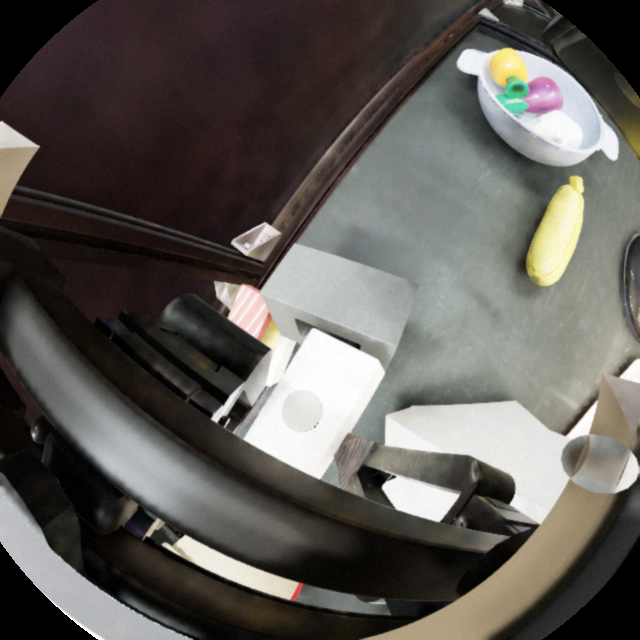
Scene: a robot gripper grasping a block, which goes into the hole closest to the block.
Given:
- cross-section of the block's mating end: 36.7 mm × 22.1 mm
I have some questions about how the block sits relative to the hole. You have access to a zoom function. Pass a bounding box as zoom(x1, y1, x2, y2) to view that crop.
zoom(240, 240, 540, 540)
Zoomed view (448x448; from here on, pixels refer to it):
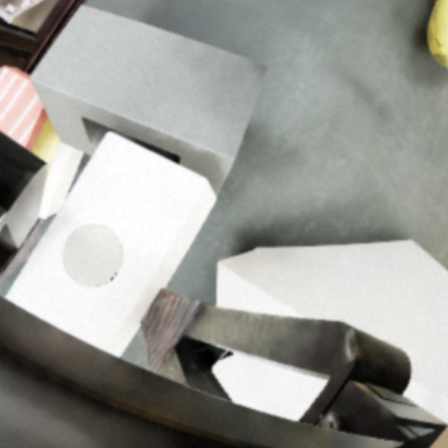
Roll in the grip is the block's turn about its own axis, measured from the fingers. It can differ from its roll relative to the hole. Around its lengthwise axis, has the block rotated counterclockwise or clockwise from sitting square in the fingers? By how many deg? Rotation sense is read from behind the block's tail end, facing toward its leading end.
Counterclockwise, 34°
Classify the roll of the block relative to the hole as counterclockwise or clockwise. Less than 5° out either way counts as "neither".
Counterclockwise
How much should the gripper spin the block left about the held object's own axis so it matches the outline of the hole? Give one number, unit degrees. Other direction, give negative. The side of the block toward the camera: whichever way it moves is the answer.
-13
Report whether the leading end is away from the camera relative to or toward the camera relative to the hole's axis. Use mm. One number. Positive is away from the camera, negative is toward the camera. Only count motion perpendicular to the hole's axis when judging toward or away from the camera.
-17.4
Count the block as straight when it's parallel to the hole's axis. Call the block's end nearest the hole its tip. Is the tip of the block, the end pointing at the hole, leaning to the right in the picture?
Yes
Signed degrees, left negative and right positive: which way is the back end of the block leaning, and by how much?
-4°
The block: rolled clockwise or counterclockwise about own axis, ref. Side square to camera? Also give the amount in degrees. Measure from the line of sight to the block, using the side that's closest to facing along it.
Counterclockwise, 22°
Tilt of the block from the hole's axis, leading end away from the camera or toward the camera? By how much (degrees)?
Toward, 11°
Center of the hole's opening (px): [130, 149]
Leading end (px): [164, 163]
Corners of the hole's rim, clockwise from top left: [80, 115], [180, 156], [177, 179], [90, 143]
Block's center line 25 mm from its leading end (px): [124, 231]
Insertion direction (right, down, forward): [0.44, -0.81, 0.39]
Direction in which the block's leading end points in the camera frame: [0.52, -0.83, 0.20]
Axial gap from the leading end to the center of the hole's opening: 5.7 mm
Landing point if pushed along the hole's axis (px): [171, 148]
